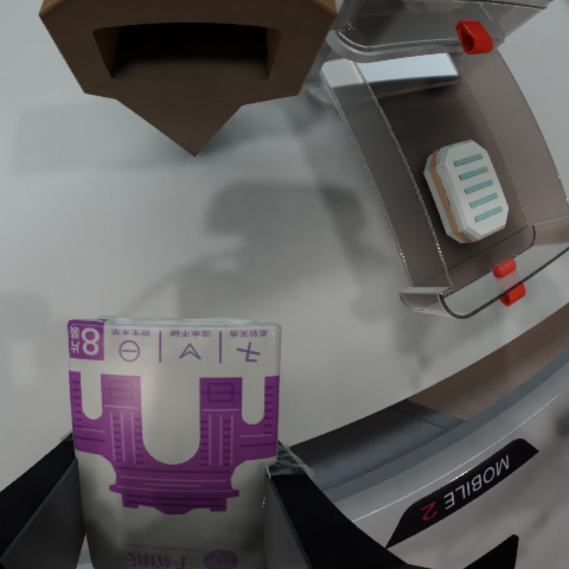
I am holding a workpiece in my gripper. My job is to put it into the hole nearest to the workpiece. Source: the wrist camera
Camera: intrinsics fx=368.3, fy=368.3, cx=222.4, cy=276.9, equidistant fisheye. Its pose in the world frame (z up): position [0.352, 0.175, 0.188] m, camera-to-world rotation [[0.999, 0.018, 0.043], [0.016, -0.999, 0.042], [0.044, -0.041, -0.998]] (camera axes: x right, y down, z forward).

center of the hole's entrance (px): (187, 52)
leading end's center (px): (175, 318)
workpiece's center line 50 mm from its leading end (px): (178, 488)
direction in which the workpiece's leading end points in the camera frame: [0.00, -1.00, 0.06]
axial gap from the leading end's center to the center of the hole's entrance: 78.7 mm
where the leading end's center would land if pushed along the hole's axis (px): (186, 58)
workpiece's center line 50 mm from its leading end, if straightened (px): (176, 486)

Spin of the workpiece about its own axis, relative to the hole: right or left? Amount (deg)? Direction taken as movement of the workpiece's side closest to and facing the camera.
left, 1°

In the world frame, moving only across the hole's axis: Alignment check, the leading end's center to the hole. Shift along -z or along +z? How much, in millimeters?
+z, 2.9 mm

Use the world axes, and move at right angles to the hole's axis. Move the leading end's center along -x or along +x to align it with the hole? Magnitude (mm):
+x, 0.3 mm

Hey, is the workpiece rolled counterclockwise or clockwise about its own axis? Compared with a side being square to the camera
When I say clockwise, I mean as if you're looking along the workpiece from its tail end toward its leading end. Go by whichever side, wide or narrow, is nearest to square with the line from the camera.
counterclockwise

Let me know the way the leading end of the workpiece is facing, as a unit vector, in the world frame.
[-0.01, 1.00, -0.02]

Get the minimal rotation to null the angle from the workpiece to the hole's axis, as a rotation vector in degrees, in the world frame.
[1, 0, -1]

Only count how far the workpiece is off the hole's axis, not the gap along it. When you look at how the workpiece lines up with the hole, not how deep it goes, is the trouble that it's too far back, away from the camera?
Yes

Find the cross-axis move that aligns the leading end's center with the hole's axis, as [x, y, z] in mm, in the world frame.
[0.3, 0.0, 2.9]
